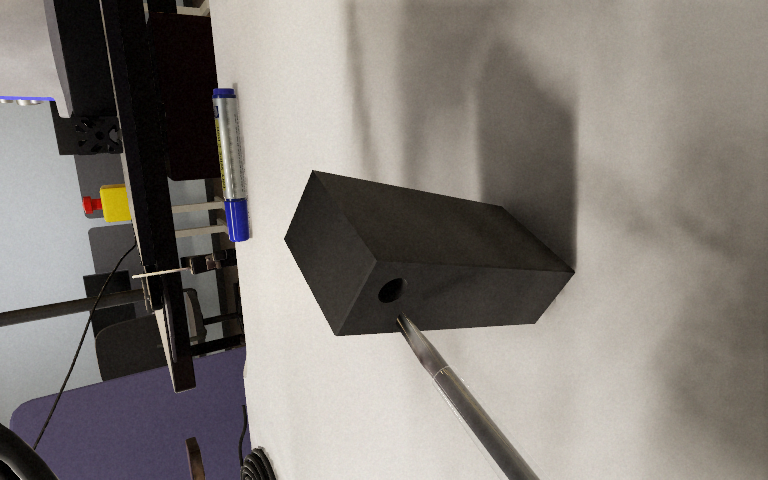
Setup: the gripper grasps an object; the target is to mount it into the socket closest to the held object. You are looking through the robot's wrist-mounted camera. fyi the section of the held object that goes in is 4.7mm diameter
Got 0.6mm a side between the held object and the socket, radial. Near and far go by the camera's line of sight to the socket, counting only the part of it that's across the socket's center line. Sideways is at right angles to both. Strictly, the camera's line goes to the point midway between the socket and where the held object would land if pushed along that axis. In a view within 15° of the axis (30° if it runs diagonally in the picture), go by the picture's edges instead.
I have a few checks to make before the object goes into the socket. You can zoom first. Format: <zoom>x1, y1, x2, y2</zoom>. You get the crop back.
<zoom>330, 230, 560, 460</zoom>
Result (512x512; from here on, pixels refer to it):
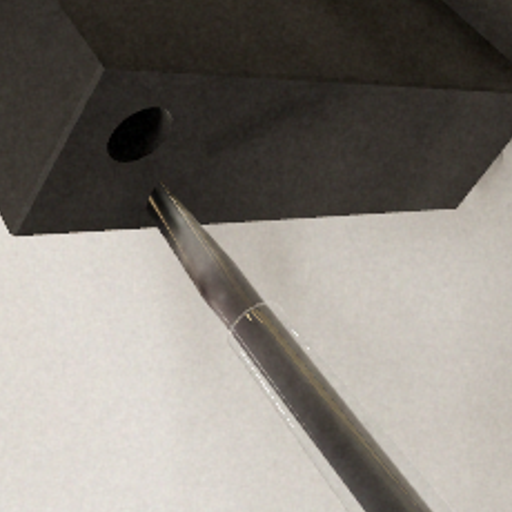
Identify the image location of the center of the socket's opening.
[140, 135]
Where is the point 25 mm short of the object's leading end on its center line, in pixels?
[350, 449]
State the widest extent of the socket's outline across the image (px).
74 px
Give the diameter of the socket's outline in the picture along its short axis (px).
42 px
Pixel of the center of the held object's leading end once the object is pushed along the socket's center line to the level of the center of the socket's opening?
[140, 176]
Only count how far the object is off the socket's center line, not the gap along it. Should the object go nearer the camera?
Yes
